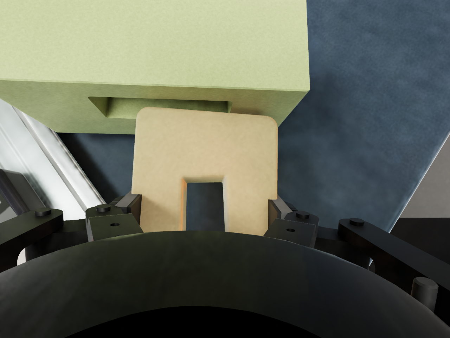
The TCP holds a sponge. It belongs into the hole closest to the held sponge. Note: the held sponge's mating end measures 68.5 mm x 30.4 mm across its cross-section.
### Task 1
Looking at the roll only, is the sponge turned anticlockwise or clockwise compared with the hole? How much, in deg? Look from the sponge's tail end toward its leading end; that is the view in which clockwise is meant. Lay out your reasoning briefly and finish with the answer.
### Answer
Across its leading end, its midline runs from [147, 115] to [268, 124]
Matched to the hole, that would run from [147, 114] to [268, 124]
So it's rolled about 1° anticlockwise
Answer: Anticlockwise, 1 degree
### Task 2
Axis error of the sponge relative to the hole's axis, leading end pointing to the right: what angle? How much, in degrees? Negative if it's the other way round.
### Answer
+3
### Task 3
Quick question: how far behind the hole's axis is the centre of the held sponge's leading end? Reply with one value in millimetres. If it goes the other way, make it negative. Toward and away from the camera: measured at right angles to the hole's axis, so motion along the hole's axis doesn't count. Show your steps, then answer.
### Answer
Leading end at [208, 119], hole at [164, 110]
Gap along the axis ≈ 5.7 mm
Pushed straight in, it lands at [208, 109]
Its miss has a component of 3.0 px toward the viewer
Scale that way ≈ 0.66 px/mm
Offset = 3.0 / 0.66 = 4.5 mm
Answer: -4.5
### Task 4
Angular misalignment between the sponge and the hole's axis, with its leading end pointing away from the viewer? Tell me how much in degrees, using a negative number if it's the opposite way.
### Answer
-1
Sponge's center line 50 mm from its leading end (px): [201, 216]
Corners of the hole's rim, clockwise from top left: [86, 96], [233, 101], [227, 121], [106, 117]
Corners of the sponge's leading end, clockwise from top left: [141, 104], [274, 115], [263, 131], [152, 123]
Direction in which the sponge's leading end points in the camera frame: [0.06, -0.99, 0.15]
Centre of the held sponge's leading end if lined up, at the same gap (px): [164, 120]
